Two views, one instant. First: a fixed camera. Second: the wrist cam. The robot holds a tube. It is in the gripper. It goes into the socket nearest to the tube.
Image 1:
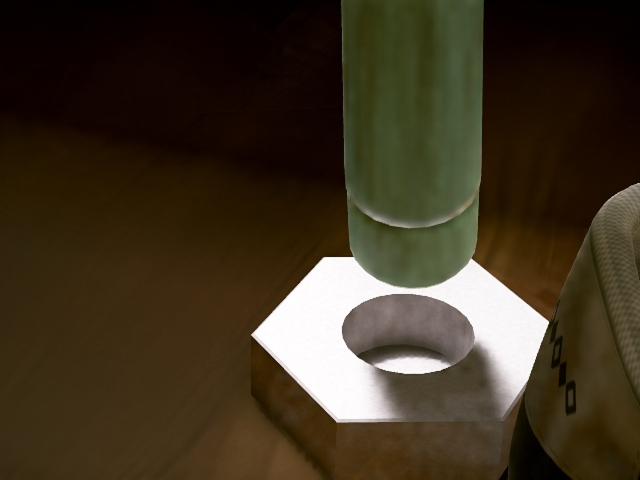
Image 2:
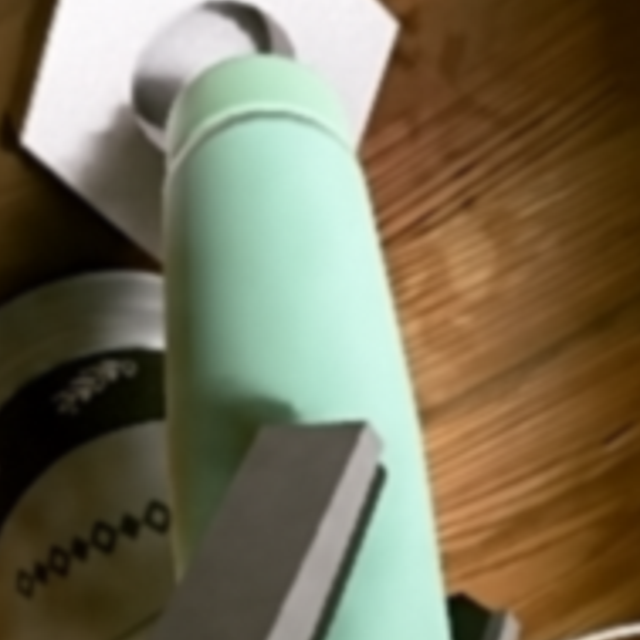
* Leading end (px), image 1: [412, 243]
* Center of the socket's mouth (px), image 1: [408, 332]
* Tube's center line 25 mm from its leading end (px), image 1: [412, 180]
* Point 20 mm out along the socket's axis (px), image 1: [412, 274]
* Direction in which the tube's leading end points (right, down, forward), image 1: [0.04, 0.66, 0.75]
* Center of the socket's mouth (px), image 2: [216, 83]
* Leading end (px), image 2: [256, 130]
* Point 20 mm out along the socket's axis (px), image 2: [242, 113]
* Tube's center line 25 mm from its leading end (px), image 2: [264, 195]
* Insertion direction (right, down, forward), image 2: [-0.28, -0.26, 0.92]
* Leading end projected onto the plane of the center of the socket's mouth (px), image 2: [214, 82]
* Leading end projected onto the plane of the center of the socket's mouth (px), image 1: [406, 332]
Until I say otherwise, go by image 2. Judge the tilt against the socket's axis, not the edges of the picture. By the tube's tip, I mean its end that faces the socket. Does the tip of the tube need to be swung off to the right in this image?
No.
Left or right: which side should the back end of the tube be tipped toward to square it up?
Right
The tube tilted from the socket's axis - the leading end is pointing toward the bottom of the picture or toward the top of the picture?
Up
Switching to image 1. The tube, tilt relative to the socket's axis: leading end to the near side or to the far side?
Far side
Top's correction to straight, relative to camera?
15° away from the camera.
